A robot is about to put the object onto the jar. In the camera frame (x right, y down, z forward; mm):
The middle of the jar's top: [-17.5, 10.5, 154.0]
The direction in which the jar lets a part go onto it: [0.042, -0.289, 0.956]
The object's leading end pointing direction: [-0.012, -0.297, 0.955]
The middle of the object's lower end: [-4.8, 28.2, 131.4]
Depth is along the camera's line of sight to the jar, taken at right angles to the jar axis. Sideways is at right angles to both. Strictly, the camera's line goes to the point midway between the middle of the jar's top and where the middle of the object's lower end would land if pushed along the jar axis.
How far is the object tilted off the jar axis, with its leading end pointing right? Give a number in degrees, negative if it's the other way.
-3
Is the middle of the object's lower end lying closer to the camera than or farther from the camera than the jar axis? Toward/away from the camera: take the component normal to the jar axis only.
Farther
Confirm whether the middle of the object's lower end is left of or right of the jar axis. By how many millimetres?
16.2 mm right
